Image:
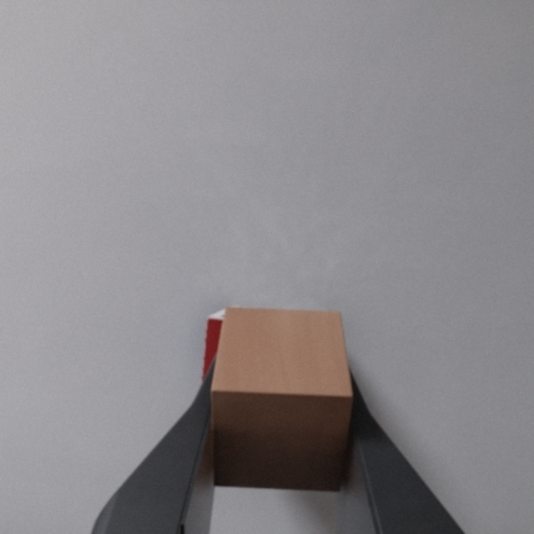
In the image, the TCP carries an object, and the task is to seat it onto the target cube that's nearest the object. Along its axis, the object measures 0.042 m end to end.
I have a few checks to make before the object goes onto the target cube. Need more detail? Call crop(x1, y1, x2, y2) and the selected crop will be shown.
crop(130, 180, 410, 460)
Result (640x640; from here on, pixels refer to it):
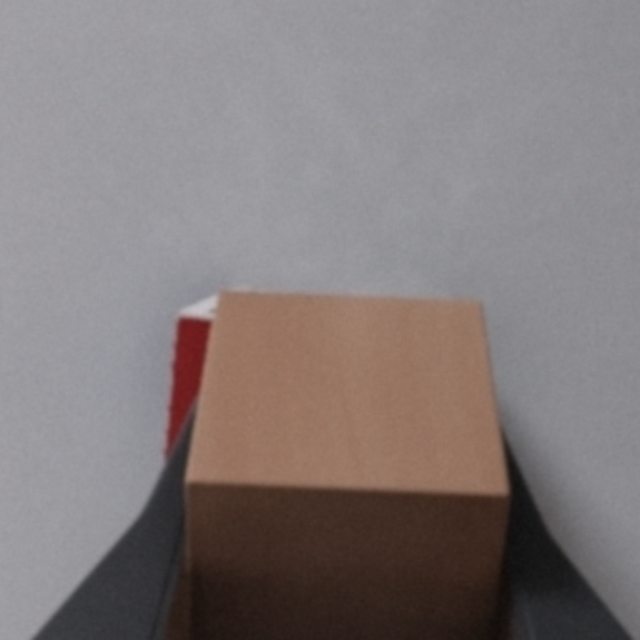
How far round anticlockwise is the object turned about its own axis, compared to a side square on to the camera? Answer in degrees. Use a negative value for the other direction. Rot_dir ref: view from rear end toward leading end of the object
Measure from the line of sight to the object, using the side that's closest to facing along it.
-2
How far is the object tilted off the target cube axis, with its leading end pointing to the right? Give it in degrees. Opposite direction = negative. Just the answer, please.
-8
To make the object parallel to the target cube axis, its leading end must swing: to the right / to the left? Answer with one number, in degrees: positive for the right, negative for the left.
8
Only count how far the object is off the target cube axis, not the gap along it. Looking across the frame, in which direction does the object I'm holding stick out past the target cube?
To the right.
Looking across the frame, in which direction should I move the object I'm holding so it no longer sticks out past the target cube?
To the left.
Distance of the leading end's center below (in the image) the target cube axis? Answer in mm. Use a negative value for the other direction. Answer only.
-11
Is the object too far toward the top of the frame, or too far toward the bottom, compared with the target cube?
Too far toward the top
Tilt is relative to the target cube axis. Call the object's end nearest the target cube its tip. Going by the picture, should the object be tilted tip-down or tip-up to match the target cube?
tip-down
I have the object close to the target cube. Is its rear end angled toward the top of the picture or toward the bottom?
Bottom
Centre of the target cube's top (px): (280, 446)
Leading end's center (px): (344, 397)
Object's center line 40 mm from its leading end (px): (341, 593)
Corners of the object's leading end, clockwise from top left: (217, 285), (482, 296), (459, 500), (219, 489)
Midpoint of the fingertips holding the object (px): (351, 430)
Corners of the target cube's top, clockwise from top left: (173, 311), (413, 340), (388, 585), (152, 547)
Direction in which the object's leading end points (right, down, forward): [0.03, -0.49, 0.87]
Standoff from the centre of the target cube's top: 13 mm
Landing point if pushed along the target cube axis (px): (358, 382)
